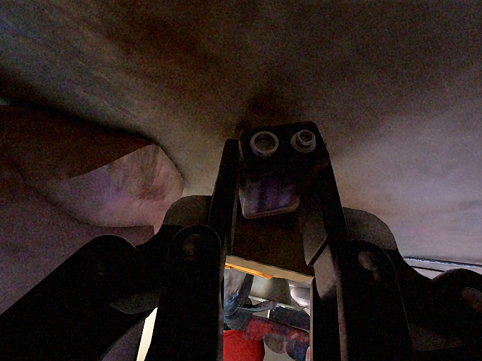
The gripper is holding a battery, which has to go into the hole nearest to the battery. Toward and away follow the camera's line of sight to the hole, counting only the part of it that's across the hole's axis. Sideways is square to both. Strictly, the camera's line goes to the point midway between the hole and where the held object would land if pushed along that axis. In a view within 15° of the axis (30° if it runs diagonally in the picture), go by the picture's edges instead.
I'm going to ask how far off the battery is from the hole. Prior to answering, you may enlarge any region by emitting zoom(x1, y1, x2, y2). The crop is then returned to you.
zoom(200, 130, 340, 270)
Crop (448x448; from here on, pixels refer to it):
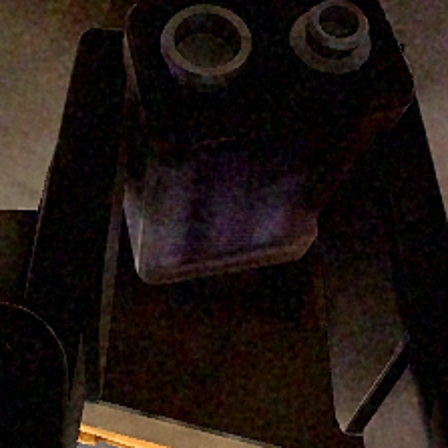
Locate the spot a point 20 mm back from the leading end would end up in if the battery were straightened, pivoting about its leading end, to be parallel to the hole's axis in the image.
[231, 162]
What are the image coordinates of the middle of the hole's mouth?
[256, 260]
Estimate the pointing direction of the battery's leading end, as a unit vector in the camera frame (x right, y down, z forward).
[-0.01, 0.45, 0.89]
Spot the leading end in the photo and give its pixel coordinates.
[212, 222]
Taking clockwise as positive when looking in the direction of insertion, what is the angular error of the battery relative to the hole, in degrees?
-25°
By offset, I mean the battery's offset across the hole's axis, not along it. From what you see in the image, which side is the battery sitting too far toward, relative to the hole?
The left
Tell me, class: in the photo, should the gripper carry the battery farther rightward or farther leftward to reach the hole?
It should carry it farther rightward.
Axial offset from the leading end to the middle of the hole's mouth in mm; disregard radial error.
11.6 mm
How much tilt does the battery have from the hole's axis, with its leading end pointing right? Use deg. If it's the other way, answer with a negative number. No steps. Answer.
0
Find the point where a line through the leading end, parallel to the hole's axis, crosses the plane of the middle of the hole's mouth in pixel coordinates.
[204, 249]
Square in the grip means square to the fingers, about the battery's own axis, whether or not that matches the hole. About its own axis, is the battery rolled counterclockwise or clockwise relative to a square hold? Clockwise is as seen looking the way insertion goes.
Counterclockwise
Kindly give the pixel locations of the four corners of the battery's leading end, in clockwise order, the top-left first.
[119, 187], [279, 160], [310, 259], [140, 290]
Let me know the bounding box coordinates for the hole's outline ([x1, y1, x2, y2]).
[164, 194, 344, 332]
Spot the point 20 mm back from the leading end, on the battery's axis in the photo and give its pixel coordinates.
[231, 164]
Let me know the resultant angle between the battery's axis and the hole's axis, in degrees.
1
